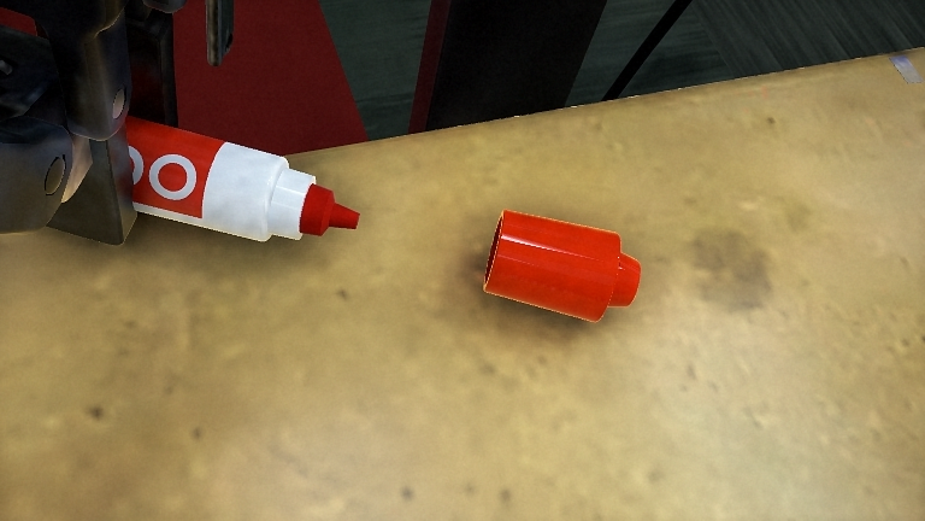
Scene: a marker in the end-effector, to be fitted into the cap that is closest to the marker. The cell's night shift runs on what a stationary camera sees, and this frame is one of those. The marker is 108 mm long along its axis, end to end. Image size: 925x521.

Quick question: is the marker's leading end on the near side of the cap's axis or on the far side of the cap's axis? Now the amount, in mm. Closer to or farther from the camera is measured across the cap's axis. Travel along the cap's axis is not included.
Can't tell exactly from this view: somewhere between 6.0 mm to the near side and 8.0 mm to the far side. A closer look or another angle would help.
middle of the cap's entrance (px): (493, 250)
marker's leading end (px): (357, 221)
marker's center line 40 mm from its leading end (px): (151, 168)
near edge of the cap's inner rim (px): (495, 250)
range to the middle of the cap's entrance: 16.4 cm
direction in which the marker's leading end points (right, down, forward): [0.97, 0.25, 0.04]
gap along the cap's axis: 26.7 mm
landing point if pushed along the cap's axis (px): (493, 254)
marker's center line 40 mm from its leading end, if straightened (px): (151, 171)
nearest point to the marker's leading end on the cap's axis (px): (359, 217)
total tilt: 1°
